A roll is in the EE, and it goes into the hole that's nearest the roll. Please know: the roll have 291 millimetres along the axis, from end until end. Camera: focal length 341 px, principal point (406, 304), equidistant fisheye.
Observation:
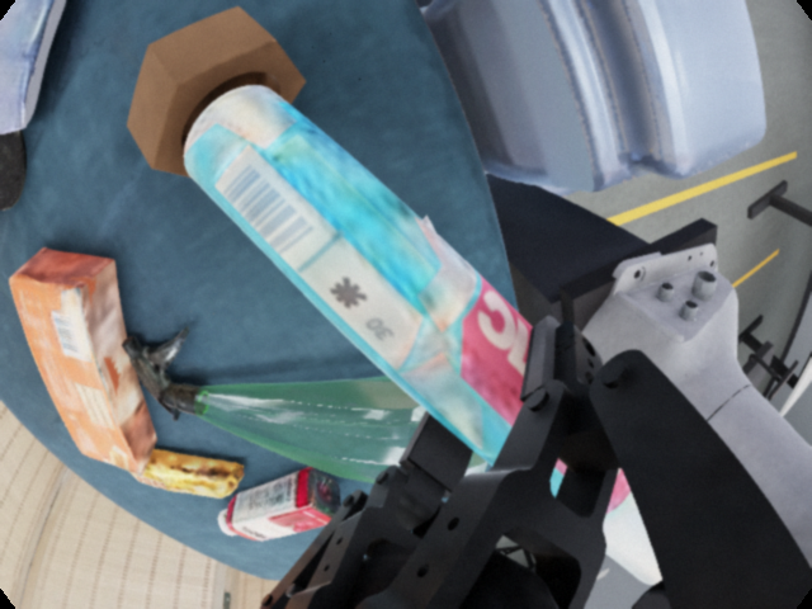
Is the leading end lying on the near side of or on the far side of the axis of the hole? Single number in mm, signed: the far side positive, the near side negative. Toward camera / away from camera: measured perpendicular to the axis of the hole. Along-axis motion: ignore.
-7
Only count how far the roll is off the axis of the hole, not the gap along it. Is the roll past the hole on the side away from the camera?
No
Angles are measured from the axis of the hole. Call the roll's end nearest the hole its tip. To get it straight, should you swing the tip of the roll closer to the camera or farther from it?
closer
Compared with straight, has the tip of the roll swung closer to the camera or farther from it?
farther
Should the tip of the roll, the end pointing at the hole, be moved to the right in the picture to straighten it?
Yes
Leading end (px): (230, 132)
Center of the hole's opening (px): (232, 118)
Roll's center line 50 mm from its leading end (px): (309, 207)
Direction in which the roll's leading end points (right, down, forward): [-0.72, -0.69, 0.00]
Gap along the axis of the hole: 11 mm
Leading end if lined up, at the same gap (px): (244, 133)
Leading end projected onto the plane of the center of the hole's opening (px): (218, 117)
